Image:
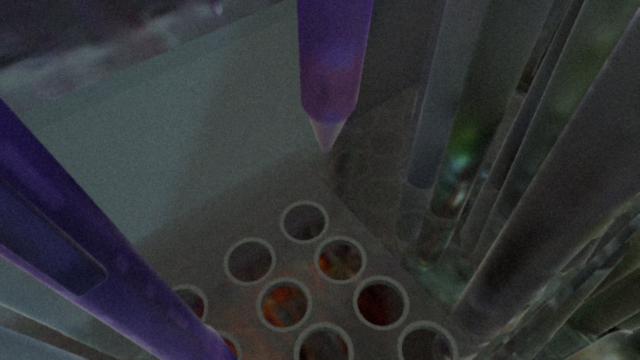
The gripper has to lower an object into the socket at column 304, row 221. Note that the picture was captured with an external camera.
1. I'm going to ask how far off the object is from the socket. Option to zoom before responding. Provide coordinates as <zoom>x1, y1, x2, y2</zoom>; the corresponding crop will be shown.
<zoom>180, 30, 490, 340</zoom>
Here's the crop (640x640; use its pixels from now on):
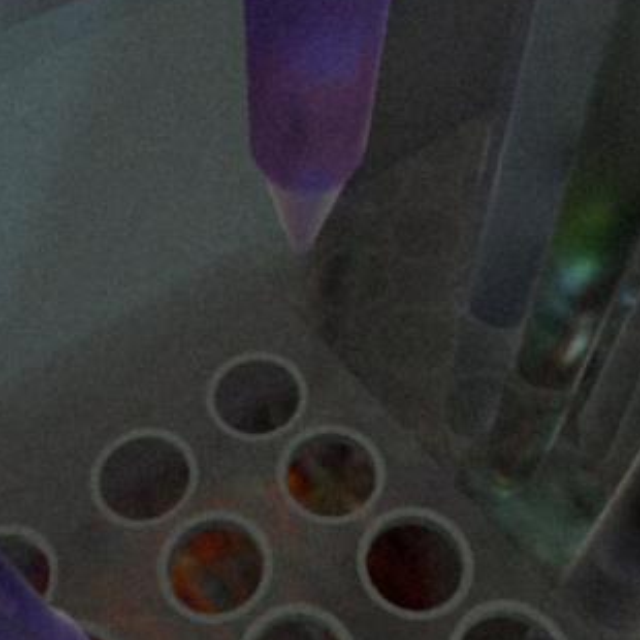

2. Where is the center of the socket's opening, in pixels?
(256, 394)

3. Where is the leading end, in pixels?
(300, 250)

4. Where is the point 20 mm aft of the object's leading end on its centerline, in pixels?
(309, 110)

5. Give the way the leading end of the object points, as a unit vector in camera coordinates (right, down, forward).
[-0.03, 0.54, 0.84]

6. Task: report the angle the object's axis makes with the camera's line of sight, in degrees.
37

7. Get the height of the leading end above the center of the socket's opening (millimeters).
30.9

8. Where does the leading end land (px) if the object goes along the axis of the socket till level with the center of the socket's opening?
(303, 400)

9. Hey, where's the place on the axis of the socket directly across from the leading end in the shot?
(240, 245)

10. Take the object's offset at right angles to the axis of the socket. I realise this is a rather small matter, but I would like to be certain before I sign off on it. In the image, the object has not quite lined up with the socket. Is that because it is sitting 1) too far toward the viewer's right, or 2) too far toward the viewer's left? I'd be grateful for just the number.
1

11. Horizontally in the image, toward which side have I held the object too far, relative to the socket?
The right.

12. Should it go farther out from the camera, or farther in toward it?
Farther out from the camera, 1.3 mm.

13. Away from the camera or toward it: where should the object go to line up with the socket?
Away from it

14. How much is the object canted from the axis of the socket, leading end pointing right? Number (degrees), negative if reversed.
-3

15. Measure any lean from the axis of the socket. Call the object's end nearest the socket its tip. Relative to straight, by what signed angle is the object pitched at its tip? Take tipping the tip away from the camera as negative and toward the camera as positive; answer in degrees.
-3°

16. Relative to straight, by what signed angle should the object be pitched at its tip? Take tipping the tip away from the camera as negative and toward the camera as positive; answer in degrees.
+3°

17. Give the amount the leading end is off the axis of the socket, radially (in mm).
6.4
